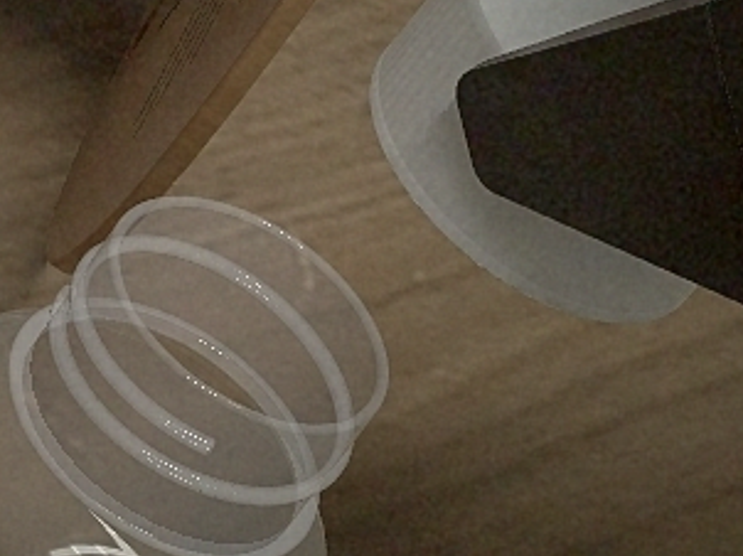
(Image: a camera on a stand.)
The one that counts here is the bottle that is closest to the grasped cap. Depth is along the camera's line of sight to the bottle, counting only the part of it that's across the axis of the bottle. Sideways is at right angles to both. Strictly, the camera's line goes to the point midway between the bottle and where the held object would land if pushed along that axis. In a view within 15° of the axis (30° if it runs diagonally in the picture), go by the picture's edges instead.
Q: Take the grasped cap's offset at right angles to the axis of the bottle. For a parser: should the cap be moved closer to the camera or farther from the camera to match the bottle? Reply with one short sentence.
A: It should be moved closer to the camera.
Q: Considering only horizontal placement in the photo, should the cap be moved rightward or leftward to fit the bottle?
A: It should be moved leftward.
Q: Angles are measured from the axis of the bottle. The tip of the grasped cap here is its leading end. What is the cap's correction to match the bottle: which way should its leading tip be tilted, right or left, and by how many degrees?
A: Right, 2 degrees
